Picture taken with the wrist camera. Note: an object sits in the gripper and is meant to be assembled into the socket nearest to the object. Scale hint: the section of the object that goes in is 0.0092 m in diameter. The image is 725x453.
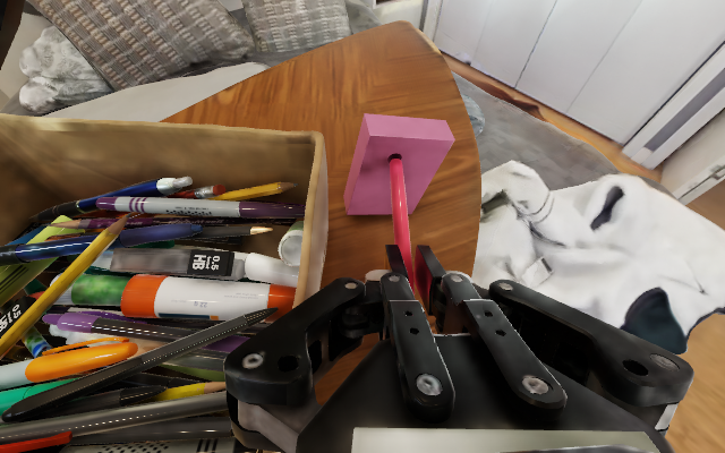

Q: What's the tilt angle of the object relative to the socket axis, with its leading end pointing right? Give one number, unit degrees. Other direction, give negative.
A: 9

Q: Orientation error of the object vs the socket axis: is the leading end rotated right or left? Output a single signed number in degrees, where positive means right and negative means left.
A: 9

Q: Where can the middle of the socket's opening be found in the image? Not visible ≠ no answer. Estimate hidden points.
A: (394, 158)

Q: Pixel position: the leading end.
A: (395, 161)

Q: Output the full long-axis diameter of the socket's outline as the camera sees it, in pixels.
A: 15 px

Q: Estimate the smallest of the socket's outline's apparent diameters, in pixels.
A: 10 px

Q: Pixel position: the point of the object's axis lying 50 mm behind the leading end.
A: (400, 220)

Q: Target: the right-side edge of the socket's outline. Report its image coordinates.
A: (401, 156)

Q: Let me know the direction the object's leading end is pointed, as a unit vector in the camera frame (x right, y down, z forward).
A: [0.00, -0.85, 0.52]

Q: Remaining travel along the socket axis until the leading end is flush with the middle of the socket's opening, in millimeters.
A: 2.5 mm

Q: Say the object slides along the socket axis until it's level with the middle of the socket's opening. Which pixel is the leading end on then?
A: (394, 158)
